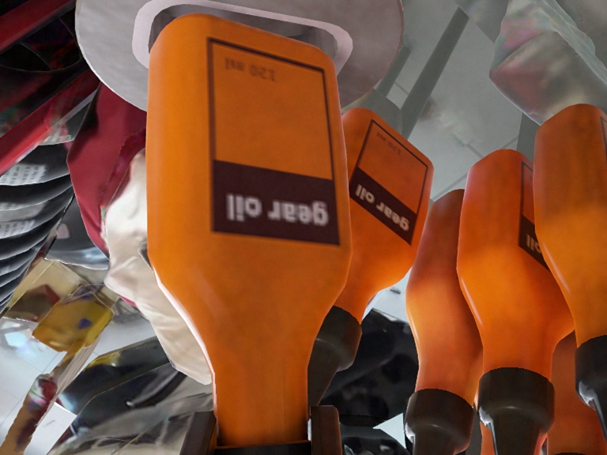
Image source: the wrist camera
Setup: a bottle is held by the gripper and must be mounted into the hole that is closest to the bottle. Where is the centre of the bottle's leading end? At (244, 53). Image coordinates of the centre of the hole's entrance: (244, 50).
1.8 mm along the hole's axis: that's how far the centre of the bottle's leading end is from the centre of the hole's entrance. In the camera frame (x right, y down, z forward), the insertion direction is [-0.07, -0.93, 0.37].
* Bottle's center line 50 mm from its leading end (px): (251, 202)
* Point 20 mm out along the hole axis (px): (246, 104)
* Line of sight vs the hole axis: 52°
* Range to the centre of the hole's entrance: 20.2 cm
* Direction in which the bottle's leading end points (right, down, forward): [-0.07, -0.94, 0.32]
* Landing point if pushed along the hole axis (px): (244, 48)

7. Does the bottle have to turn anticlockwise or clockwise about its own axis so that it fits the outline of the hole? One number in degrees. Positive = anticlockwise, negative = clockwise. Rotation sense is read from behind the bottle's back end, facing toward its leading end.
11

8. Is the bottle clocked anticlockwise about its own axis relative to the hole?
No

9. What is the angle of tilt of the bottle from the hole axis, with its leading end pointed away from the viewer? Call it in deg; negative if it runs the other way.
-3

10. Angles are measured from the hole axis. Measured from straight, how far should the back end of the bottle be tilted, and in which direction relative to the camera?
3°, toward the camera

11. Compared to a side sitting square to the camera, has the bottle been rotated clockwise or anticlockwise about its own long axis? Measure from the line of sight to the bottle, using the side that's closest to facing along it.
Clockwise
